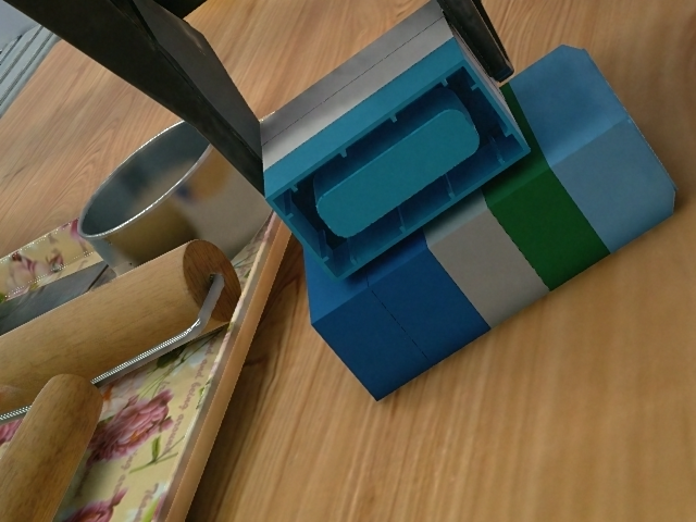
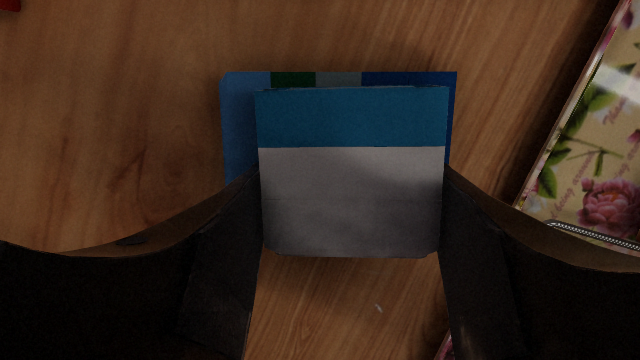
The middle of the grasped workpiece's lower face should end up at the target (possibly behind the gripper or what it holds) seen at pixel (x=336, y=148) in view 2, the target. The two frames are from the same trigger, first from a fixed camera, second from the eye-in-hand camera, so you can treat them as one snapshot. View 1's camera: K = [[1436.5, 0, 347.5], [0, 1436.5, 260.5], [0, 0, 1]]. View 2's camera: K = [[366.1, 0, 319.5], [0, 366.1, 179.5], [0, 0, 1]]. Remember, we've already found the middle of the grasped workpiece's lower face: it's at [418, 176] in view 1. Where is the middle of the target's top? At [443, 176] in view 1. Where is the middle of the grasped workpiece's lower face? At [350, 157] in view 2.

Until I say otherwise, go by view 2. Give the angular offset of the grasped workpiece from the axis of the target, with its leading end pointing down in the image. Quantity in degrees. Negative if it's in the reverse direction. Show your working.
Leading end at [350, 157]
30 mm back along its center line: [349, 175]
If it were straight, that would be at [349, 173]
The difference has a component of 1.8 px down in the image
At about 2.75 px/mm, that's 1.8 / 2.75 = 0.7 mm
Its back end leans asin(0.7 / 30) = 1° that way, so its leading end points up in the image
Final answer: -1

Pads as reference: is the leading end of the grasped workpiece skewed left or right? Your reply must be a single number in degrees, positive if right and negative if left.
0

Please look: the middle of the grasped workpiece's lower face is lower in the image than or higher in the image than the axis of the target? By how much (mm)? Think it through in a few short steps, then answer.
Leading end at [350, 157], target at [336, 148]
Gap along the axis ≈ 2.7 mm
Pushed straight on, it lands at [350, 156]
Its miss has a component of 7.8 px down in the image
Scale that way ≈ 2.25 px/mm
Offset = 7.8 / 2.25 = 3.5 mm
Final answer: Lower, 3.5 mm

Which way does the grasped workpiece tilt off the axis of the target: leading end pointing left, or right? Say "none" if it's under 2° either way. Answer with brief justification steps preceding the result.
Leading end at [350, 157]
30 mm back along its center line: [349, 175]
If it were straight, that would be at [349, 173]
The difference has a component of 0.4 px right
At about 2.85 px/mm, that's 0.4 / 2.85 = 0.1 mm
Its back end leans asin(0.1 / 30) = 0° that way
Final answer: none
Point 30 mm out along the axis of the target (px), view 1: [383, 96]
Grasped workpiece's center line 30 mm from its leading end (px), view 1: [357, 97]
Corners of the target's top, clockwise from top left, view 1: [299, 220], [566, 39], [618, 122], [309, 325]
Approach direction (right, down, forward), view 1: [0.58, 0.70, 0.42]
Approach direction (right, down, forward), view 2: [0.09, -0.25, 0.96]
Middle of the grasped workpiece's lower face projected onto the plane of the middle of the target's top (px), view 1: [423, 183]
